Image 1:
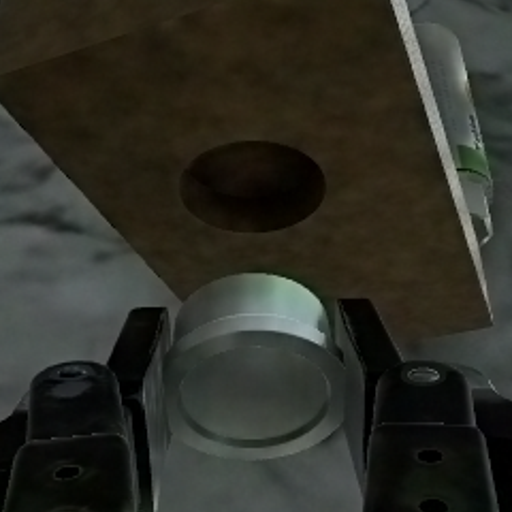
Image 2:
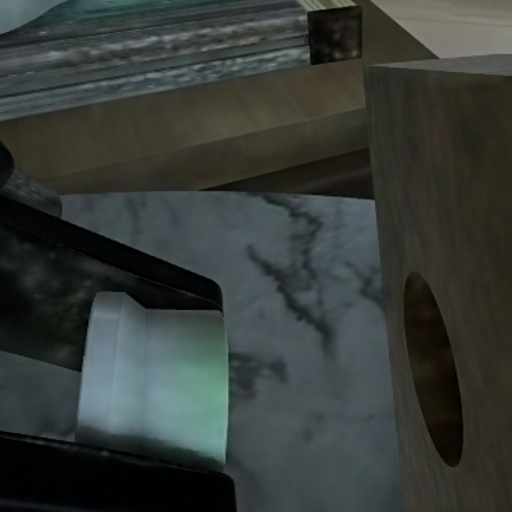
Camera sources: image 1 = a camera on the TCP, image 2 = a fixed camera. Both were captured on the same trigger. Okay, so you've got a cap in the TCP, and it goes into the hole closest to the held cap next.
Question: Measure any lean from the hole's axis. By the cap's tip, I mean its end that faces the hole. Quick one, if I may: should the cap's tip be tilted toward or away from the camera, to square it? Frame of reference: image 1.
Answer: Toward
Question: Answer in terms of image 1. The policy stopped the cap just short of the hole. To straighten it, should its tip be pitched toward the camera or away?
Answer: Its tip should be pitched toward the camera.
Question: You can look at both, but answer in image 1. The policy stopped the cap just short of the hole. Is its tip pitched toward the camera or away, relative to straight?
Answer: Its tip is pitched away from the camera.
